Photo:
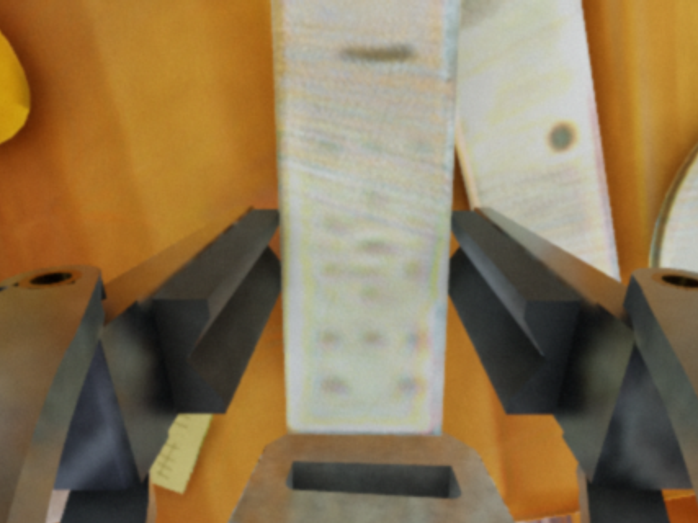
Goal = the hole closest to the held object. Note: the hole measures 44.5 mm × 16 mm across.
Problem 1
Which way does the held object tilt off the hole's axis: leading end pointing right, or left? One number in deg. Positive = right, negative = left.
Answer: 1

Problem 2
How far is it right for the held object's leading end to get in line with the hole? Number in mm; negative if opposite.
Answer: 2.8

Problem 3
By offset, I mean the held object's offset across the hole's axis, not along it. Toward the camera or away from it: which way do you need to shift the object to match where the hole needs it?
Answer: Toward

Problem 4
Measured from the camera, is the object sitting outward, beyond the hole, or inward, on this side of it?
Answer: Outward

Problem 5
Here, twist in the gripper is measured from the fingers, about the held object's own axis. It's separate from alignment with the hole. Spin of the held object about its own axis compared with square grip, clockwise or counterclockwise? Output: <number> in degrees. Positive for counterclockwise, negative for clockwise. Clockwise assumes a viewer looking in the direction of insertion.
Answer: -1

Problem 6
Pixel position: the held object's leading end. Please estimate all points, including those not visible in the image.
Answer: [363, 428]

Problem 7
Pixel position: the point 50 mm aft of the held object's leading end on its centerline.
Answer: [364, 250]

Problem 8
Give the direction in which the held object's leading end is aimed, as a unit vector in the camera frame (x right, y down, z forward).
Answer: [-0.01, 0.99, 0.16]

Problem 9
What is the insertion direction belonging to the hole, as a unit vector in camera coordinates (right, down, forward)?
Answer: [-0.03, 0.99, 0.16]

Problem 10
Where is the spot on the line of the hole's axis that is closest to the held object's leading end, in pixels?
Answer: [373, 447]
